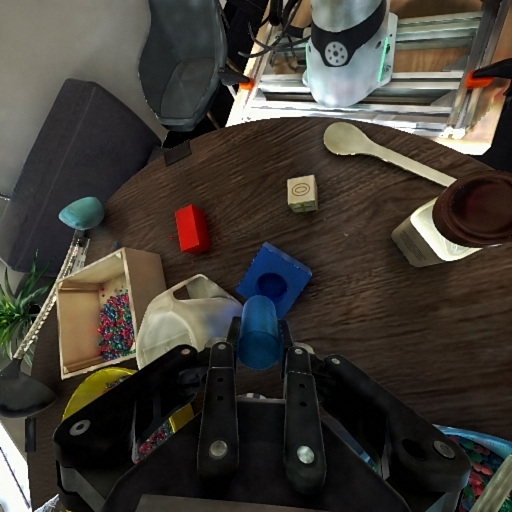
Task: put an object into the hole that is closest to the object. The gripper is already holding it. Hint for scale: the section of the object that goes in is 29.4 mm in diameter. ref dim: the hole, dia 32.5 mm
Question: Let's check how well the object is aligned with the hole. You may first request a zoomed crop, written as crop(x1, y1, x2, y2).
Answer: crop(180, 260, 320, 400)
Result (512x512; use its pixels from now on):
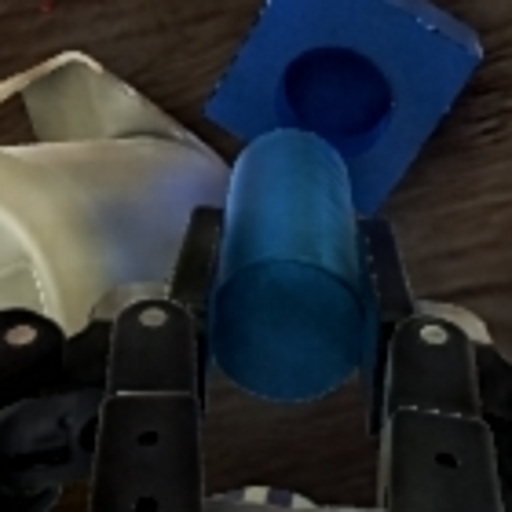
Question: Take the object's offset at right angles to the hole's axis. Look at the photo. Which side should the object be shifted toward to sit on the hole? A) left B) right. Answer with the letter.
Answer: B
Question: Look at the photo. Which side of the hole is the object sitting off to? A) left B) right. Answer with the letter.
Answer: A
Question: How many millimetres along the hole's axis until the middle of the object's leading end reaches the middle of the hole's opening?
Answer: Can't tell exactly from this far: roughly 17 to 40 mm. A closer look would settle it.
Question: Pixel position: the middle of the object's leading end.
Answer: [290, 182]
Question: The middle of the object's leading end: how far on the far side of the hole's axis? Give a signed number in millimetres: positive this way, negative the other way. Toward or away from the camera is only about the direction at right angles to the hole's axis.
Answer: 15
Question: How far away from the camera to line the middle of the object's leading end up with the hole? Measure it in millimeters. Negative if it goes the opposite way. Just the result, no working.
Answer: -15
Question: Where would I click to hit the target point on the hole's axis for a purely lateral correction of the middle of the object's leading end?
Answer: [323, 133]
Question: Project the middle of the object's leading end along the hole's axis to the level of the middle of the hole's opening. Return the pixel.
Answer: [302, 148]
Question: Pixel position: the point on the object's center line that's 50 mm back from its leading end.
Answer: [287, 300]
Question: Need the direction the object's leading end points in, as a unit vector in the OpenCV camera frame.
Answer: [0.03, -0.21, 0.98]
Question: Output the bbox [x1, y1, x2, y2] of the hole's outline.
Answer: [274, 46, 392, 159]
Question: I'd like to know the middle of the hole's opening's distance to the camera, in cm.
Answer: 22.3 cm
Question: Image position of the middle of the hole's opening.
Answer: [332, 103]
